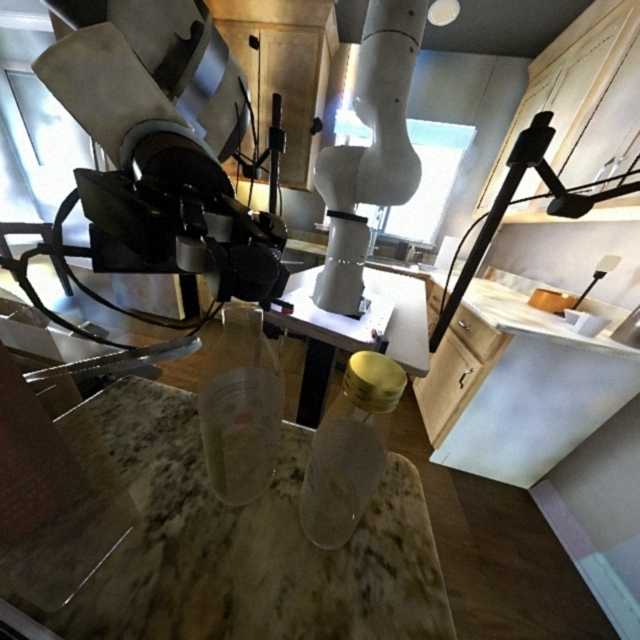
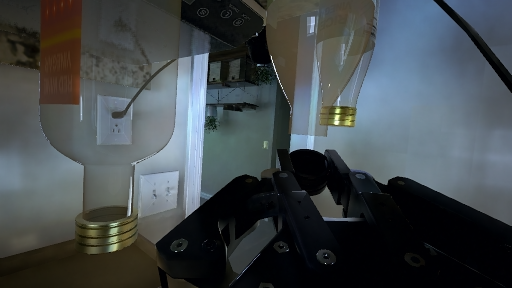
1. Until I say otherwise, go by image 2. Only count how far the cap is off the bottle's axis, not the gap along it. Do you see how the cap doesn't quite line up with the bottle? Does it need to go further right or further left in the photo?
It needs to go further left.
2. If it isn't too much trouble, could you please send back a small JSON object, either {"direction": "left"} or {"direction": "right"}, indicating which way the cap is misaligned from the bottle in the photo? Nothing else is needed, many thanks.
{"direction": "right"}
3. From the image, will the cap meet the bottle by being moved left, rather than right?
Yes
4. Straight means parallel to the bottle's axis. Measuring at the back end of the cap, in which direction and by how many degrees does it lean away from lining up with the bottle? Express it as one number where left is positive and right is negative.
+3°
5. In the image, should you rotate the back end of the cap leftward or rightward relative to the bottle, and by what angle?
Rightward, 3°
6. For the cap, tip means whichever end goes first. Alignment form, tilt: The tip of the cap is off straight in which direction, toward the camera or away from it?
The tip is off straight by 32° toward the camera.
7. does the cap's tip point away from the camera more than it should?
no
